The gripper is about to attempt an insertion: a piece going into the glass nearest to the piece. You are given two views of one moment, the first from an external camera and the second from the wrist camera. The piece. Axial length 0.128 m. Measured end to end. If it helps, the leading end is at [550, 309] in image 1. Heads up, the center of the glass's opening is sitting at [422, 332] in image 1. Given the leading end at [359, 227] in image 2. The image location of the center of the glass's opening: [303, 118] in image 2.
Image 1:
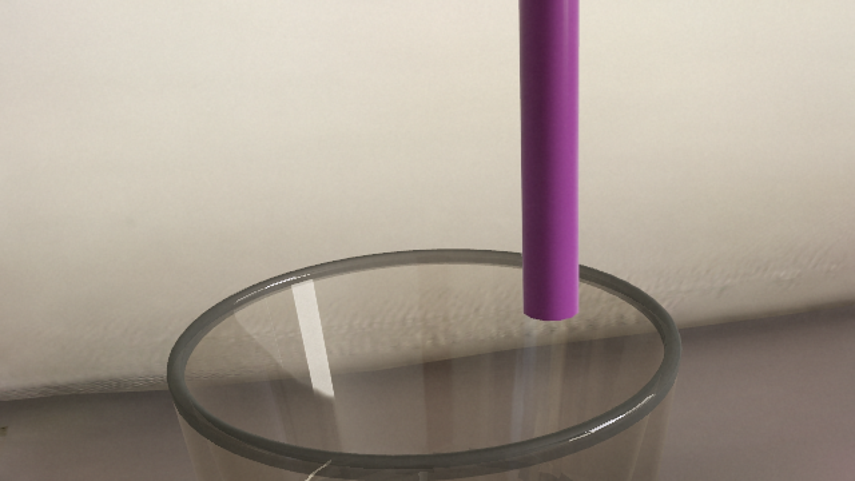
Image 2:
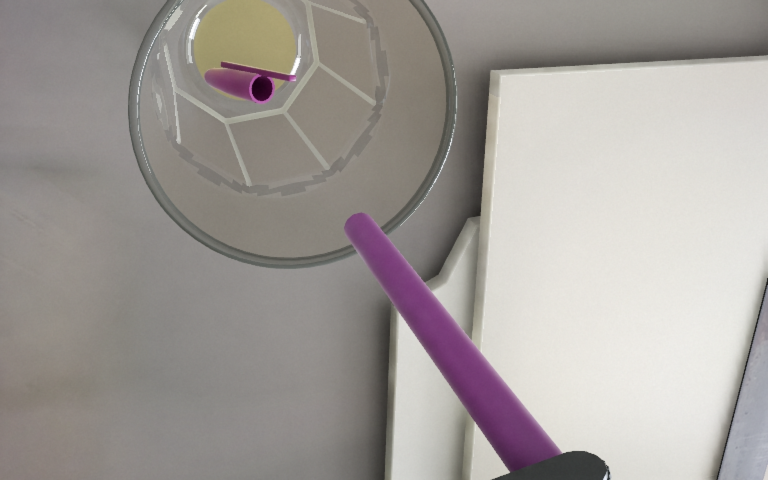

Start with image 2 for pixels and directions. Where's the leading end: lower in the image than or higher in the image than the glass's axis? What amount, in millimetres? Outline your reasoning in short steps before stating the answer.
Leading end at [359, 227], glass at [303, 118]
Gap along the axis ≈ 12.4 mm
Pushed straight in, it lands at [347, 211]
Its miss has a component of 96.8 px toward the bottom of the picture
Scale that way ≈ 3.51 px/mm
Offset = 96.8 / 3.51 = 27.6 mm
=> 27.6 mm lower

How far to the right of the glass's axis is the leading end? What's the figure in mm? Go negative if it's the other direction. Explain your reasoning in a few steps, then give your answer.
Leading end at [359, 227], glass at [303, 118]
Gap along the axis ≈ 12.4 mm
Pushed straight in, it lands at [347, 211]
Its miss has a component of 40.9 px to the right
Scale that way ≈ 3.59 px/mm
Offset = 40.9 / 3.59 = 11.4 mm
=> 11.4

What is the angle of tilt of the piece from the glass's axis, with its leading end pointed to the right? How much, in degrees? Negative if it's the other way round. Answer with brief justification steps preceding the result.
Leading end at [359, 227]
50 mm back along its center line: [425, 314]
If it were straight, that would be at [423, 313]
The difference has a component of 1.8 px to the right
At about 4.5 px/mm, that's 1.8 / 4.5 = 0.4 mm
Its tail end leans asin(0.4 / 50) = 0° that way
=> 0

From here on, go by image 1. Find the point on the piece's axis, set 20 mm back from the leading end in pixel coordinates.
[549, 183]

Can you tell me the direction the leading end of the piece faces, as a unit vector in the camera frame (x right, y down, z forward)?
[0.04, 0.94, 0.33]

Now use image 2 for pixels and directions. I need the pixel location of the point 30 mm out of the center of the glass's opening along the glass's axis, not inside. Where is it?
[330, 149]

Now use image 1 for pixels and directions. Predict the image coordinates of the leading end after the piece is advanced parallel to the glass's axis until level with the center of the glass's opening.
[551, 383]

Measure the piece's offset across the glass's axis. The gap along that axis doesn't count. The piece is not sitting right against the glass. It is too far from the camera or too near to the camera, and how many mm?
Too near to the camera, by 21.4 mm.

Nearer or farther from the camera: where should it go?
farther
